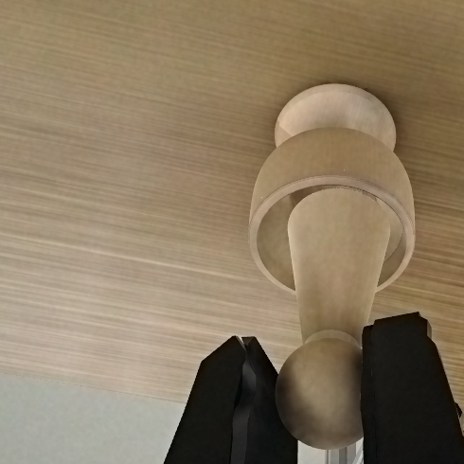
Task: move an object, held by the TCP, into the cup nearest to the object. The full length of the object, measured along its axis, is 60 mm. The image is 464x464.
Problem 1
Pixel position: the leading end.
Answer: (338, 229)

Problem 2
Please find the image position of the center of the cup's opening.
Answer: (331, 243)

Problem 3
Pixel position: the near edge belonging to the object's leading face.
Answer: (340, 187)

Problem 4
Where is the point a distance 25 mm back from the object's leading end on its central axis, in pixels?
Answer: (334, 301)

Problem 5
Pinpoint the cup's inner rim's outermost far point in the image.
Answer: (330, 297)

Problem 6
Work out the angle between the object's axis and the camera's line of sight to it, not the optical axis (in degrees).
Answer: 38

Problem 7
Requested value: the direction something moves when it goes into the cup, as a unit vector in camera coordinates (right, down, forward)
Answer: [0.01, -0.59, 0.80]

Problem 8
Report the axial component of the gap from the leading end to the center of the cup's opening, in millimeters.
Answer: 19.9

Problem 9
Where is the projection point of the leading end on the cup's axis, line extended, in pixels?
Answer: (330, 294)

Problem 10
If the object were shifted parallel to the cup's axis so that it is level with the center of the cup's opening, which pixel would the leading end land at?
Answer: (339, 181)

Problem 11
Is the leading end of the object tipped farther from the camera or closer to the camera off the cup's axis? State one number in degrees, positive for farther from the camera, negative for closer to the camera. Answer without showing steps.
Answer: 2

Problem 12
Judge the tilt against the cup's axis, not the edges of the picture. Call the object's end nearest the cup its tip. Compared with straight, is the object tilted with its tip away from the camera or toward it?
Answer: It's tilted with its tip away from the camera.

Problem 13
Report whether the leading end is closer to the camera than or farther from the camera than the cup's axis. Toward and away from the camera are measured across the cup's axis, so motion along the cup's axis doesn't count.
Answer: Closer

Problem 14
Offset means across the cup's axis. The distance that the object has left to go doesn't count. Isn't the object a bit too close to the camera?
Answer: Yes
